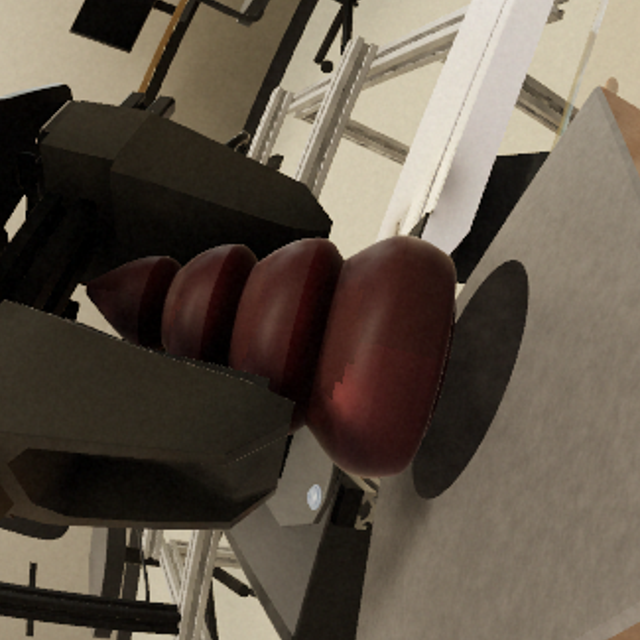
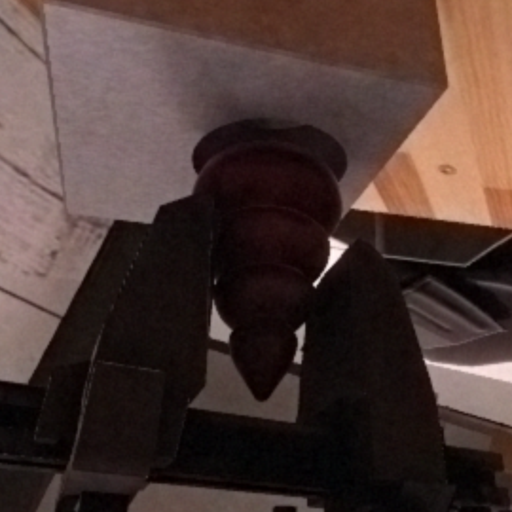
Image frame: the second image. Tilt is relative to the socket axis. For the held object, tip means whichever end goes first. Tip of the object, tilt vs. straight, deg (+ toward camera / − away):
-9°
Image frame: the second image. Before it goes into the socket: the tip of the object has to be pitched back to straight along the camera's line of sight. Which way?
Toward the lens
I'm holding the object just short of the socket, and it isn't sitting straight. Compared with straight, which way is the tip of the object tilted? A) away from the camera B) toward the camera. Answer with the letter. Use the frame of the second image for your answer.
A
